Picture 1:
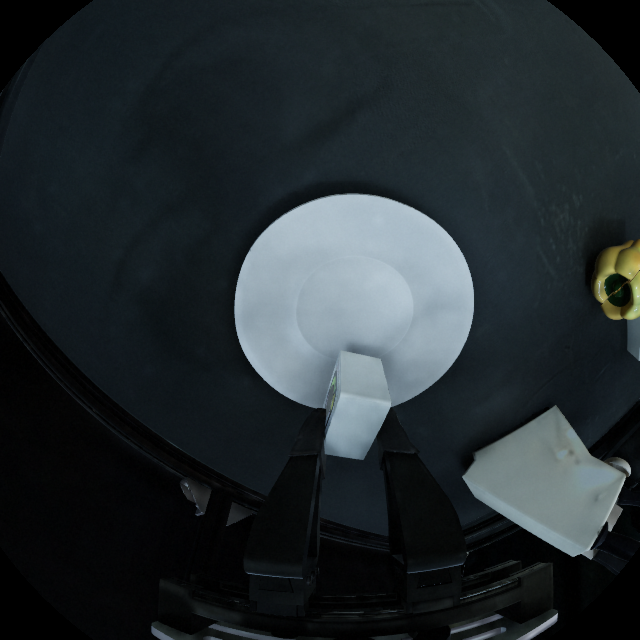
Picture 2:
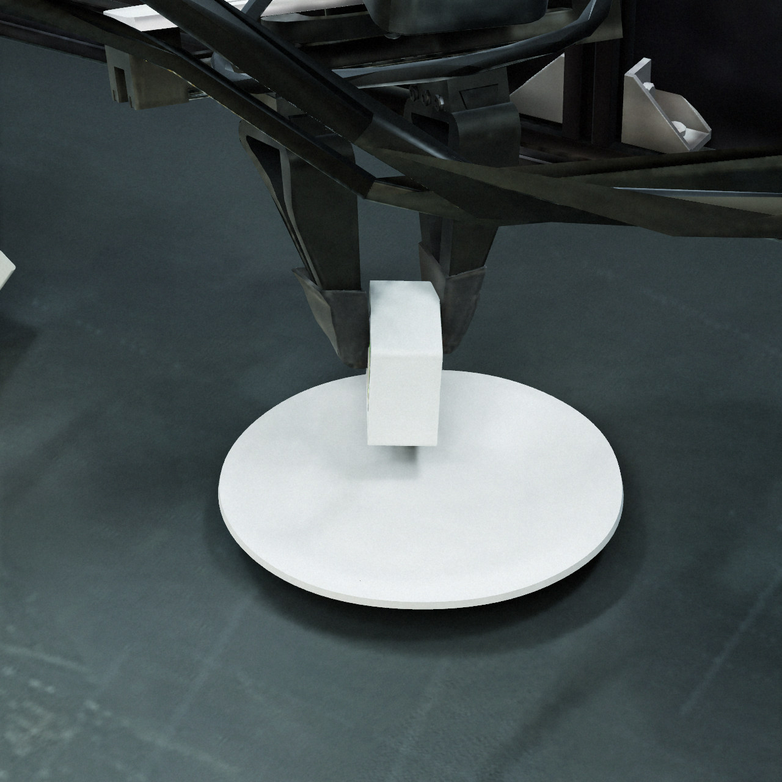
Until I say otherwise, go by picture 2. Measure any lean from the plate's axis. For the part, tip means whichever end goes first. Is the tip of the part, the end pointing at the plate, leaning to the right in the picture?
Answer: No

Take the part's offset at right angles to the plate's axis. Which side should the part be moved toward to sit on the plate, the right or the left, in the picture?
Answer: right

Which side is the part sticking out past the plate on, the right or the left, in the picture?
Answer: left

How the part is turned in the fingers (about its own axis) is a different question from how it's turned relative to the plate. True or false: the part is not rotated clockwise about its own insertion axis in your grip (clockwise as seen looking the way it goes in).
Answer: False

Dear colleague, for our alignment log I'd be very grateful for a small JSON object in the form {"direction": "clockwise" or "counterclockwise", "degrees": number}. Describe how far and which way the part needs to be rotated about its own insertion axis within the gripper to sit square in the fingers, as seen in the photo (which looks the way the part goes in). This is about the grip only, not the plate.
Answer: {"direction": "counterclockwise", "degrees": 18}

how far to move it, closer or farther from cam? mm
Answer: closer, 32.4 mm

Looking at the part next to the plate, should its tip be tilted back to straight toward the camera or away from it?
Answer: Its tip should be tilted back toward the camera.
